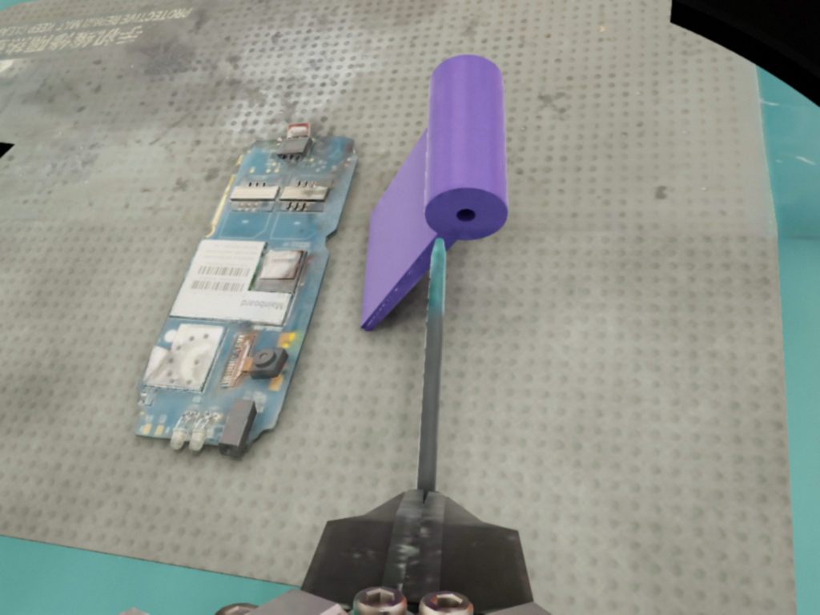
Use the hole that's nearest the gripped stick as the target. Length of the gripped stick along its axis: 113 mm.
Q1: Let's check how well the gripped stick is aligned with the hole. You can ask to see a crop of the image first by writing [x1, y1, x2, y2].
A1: [340, 190, 510, 360]
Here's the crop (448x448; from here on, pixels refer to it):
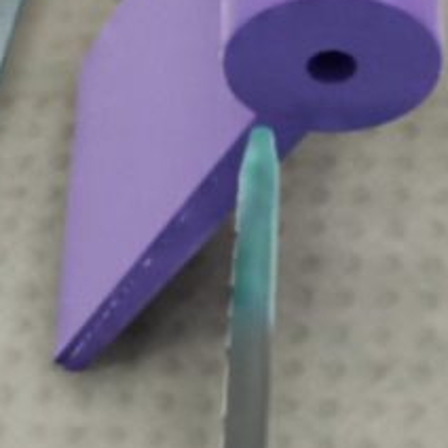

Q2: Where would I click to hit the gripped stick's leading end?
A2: (261, 132)

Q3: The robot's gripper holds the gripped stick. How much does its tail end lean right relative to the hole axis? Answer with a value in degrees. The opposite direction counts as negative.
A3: -1

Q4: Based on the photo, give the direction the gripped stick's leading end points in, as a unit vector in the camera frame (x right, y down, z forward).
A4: [0.06, -0.85, 0.52]

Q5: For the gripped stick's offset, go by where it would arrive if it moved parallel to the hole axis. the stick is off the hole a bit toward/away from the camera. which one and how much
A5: away, 5 mm

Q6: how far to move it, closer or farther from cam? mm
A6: closer, 5 mm

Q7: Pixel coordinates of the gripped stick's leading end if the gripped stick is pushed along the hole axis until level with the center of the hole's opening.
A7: (262, 104)

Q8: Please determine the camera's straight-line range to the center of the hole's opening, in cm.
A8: 17.2 cm

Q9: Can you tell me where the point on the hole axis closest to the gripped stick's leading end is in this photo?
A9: (331, 96)

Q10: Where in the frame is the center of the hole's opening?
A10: (331, 66)

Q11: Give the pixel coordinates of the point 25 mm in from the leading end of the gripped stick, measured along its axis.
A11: (248, 376)
